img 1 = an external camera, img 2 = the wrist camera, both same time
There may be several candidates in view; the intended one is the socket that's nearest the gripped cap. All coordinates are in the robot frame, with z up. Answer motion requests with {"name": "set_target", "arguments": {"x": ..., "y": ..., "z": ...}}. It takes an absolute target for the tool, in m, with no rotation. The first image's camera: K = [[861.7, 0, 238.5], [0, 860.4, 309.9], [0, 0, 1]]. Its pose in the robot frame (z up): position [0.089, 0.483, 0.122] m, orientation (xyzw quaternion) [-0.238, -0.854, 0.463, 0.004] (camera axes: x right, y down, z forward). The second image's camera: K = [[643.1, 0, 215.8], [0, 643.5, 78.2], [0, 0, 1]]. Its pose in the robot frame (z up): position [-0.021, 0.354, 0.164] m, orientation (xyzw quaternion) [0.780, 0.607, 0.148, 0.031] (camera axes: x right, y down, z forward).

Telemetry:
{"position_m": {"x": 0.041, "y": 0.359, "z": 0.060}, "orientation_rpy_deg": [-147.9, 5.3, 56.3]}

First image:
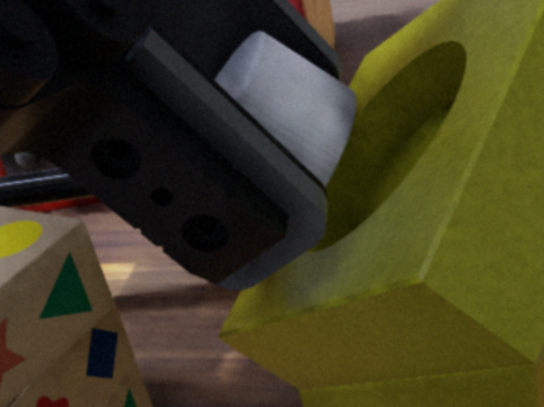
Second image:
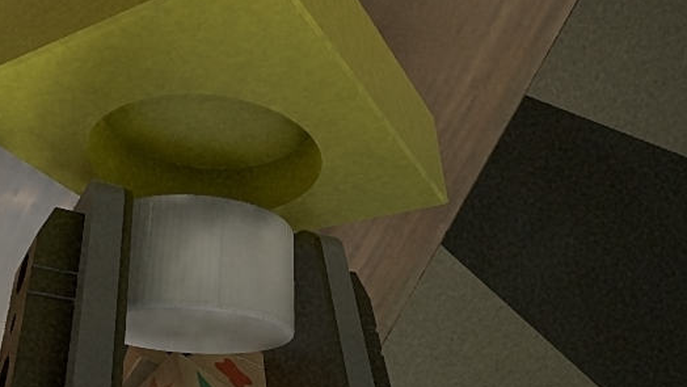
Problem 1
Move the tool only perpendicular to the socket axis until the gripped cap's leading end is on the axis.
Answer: {"name": "set_target", "arguments": {"x": 0.031, "y": 0.361, "z": 0.068}}
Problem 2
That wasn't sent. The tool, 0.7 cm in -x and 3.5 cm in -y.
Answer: {"name": "set_target", "arguments": {"x": 0.034, "y": 0.324, "z": 0.060}}
